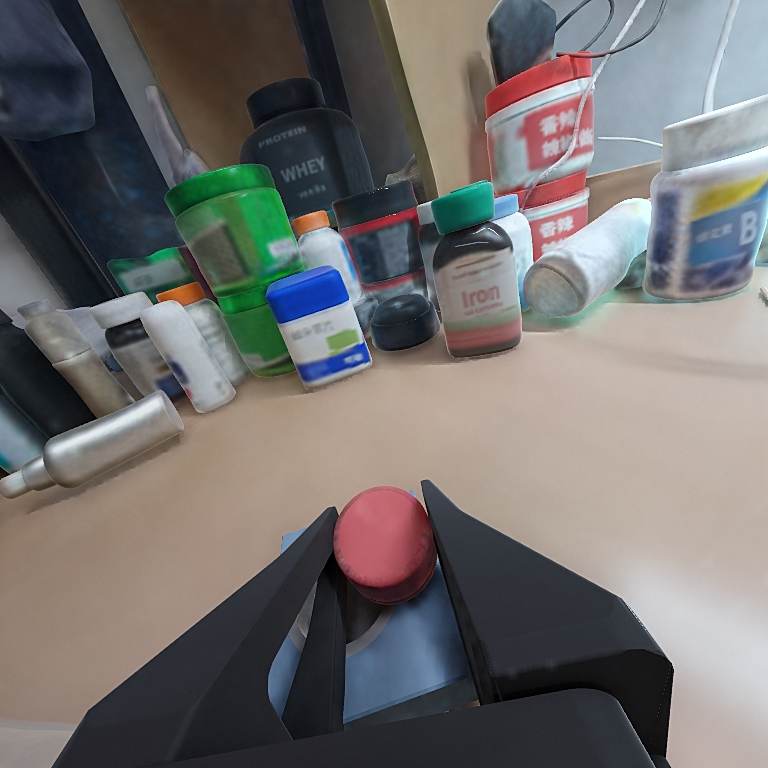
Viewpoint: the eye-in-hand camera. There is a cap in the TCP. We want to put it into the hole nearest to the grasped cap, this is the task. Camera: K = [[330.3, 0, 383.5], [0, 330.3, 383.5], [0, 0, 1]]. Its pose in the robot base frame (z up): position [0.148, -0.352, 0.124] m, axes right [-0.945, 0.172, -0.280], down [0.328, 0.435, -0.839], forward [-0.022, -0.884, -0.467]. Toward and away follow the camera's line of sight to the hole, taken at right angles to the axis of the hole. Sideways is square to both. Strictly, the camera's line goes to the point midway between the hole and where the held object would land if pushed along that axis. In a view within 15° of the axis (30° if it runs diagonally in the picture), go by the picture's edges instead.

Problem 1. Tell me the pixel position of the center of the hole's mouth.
[342, 589]

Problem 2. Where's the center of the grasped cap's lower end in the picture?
[390, 550]

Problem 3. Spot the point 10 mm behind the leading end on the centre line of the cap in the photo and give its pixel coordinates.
[384, 539]

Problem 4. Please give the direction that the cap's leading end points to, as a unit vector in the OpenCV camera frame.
[0.21, 0.70, 0.68]

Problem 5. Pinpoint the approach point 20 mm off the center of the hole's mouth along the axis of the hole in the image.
[320, 554]

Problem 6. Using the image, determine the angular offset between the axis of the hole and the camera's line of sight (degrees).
36.4

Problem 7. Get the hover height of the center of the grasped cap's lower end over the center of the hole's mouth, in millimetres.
5.6

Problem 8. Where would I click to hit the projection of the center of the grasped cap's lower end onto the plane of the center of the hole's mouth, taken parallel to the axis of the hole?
[395, 560]

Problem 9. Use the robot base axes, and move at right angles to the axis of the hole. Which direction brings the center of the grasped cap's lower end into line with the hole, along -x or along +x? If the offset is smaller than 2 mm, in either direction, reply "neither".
+x

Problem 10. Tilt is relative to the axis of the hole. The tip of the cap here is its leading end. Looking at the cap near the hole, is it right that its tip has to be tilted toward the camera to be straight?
Yes

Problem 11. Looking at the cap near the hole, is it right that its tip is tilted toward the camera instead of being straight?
No

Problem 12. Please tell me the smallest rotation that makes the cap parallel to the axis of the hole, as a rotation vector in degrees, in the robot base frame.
[15, 1, 0]

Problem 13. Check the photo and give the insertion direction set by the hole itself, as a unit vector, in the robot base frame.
[0.00, 0.00, -1.00]

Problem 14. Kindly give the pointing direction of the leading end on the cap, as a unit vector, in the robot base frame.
[0.02, -0.27, -0.96]
